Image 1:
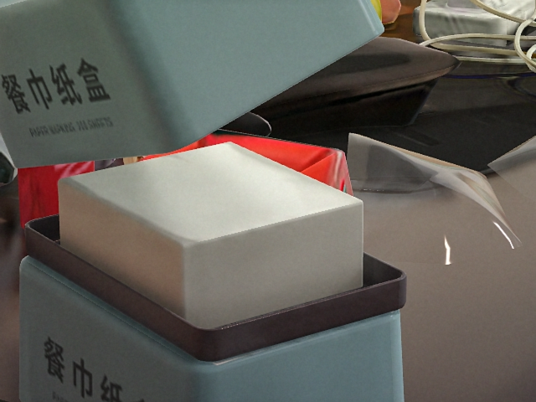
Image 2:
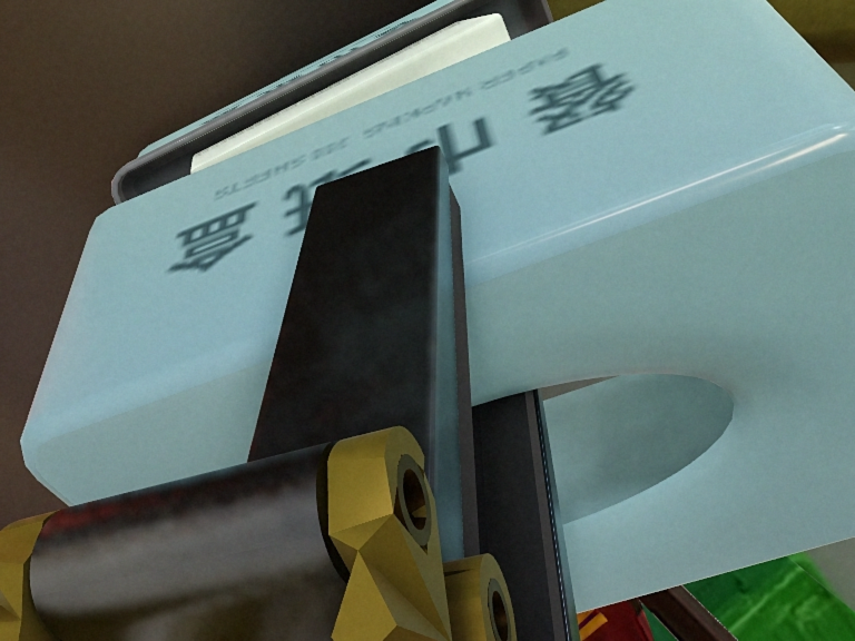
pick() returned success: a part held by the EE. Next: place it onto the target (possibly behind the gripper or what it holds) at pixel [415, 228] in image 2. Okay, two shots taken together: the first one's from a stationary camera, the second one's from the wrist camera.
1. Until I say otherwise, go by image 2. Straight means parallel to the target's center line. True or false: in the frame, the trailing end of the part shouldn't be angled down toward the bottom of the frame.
True
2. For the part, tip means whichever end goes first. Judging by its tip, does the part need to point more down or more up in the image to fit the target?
down
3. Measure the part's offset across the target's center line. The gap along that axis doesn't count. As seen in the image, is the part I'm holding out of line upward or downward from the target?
downward
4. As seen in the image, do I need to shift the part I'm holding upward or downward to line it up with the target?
upward
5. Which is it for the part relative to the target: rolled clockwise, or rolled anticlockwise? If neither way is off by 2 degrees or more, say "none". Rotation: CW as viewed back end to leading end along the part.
none
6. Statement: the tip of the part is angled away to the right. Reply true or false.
true
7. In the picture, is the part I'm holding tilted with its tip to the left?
No
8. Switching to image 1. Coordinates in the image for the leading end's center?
(192,101)
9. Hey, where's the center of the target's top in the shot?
(208,188)
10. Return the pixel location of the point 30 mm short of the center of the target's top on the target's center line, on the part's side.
(206,122)
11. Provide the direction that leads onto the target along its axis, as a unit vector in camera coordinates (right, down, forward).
[0.01, 0.94, 0.34]
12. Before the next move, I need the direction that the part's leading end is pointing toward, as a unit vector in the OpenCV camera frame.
[0.41, 0.89, 0.21]
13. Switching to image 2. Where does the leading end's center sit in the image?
(464,279)
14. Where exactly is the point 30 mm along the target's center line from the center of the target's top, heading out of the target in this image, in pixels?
(442,248)
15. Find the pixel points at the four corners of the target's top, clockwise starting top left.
(187,169), (501,10), (604,277), (337,426)
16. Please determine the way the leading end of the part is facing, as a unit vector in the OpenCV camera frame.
[-0.08, -0.64, 0.76]
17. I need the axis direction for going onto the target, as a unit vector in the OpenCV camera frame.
[-0.26, -0.29, 0.92]
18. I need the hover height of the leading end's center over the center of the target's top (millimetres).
40.3 mm
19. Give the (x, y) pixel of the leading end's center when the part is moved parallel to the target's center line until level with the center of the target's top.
(424,249)
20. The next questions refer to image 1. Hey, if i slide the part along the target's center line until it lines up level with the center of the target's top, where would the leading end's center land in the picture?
(193,192)
